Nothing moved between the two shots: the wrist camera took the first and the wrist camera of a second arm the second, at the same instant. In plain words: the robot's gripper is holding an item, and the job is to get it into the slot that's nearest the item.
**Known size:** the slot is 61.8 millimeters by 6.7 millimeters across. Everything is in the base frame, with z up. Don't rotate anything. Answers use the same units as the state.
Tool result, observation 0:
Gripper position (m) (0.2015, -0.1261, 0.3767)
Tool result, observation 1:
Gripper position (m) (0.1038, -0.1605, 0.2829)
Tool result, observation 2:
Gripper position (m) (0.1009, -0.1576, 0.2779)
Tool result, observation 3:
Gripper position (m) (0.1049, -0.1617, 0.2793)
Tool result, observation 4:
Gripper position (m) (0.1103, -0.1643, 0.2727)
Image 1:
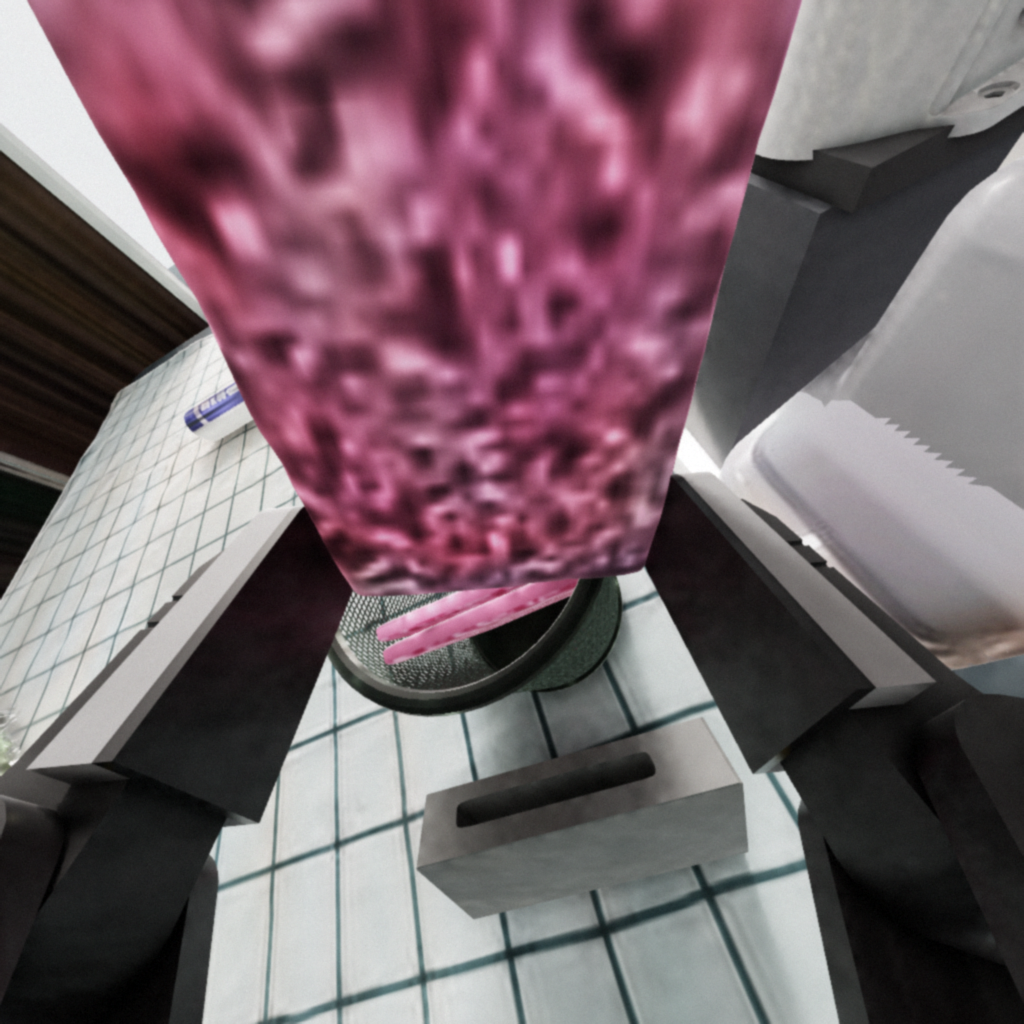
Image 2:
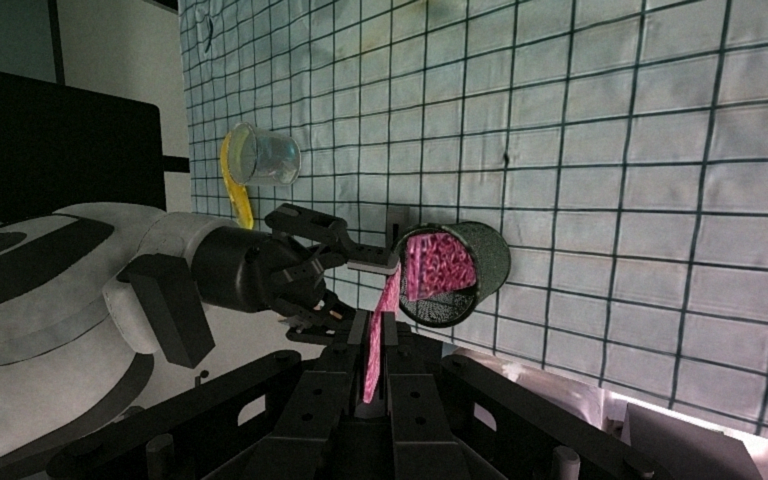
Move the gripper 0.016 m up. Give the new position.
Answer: (0.1103, -0.1643, 0.2887)
